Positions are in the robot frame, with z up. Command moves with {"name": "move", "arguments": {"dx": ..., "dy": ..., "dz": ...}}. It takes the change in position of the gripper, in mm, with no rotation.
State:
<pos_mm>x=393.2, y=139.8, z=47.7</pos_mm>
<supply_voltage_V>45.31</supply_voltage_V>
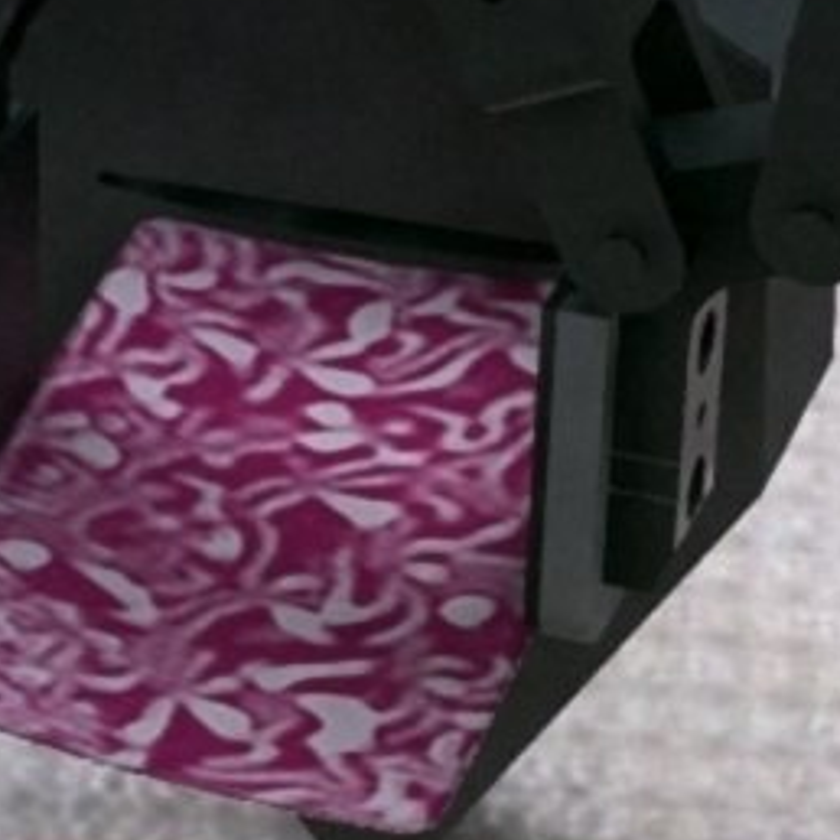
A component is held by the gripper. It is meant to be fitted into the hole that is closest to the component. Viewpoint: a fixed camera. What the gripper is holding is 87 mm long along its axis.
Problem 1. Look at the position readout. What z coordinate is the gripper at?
47.7 mm
